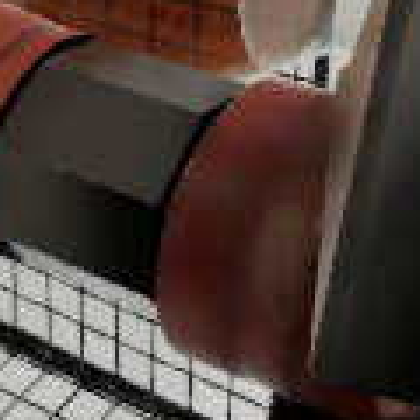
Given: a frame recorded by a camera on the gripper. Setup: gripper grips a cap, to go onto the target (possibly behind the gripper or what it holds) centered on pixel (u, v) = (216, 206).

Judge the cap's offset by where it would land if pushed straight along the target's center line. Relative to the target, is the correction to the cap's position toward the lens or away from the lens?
Toward the lens
